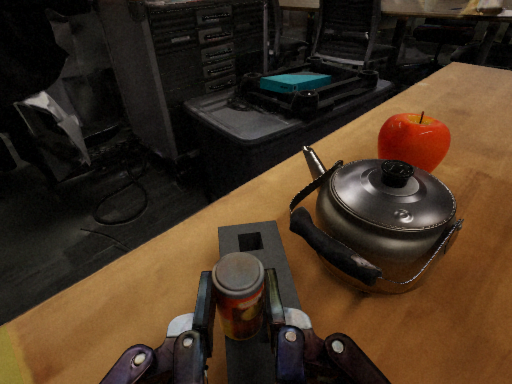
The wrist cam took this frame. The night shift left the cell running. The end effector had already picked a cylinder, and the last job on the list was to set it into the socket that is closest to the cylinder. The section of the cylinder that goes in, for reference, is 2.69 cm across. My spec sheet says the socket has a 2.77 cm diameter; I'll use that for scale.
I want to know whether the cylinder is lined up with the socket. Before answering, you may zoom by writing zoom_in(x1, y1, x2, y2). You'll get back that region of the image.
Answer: zoom_in(160, 224, 320, 384)
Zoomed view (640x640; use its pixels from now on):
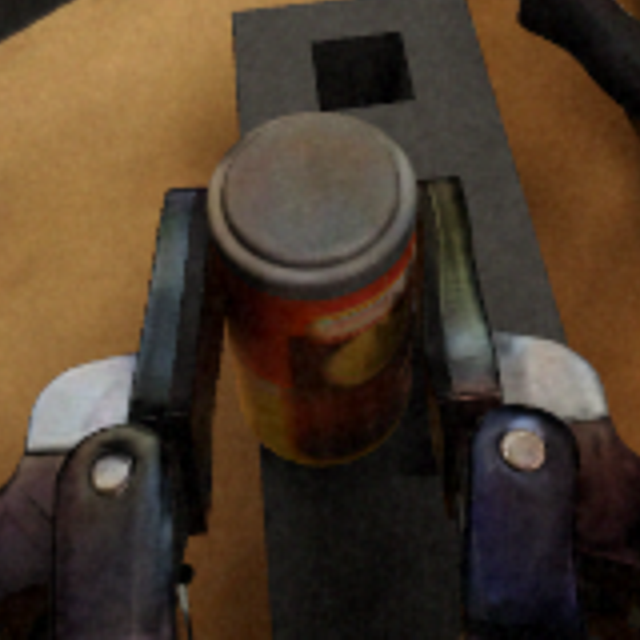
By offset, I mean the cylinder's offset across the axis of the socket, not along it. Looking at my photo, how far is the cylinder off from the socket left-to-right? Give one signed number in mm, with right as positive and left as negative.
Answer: -14.7 mm
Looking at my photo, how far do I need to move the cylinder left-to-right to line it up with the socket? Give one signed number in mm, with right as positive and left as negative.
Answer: +14.7 mm
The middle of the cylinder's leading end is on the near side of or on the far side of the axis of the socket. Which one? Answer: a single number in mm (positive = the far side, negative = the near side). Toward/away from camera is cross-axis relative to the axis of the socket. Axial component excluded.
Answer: -0.6
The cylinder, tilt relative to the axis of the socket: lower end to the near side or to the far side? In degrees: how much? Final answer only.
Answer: far side, 1 degree
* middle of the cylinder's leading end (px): (325,380)
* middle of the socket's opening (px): (419,389)
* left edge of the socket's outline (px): (332,394)
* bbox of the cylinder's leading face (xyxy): [238, 302, 410, 468]
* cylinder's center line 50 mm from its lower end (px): (312,187)
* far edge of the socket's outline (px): (413,310)
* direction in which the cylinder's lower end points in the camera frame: [0.00, 0.78, 0.63]
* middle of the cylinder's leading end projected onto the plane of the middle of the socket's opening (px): (327,398)
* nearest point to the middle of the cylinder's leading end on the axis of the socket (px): (419,371)
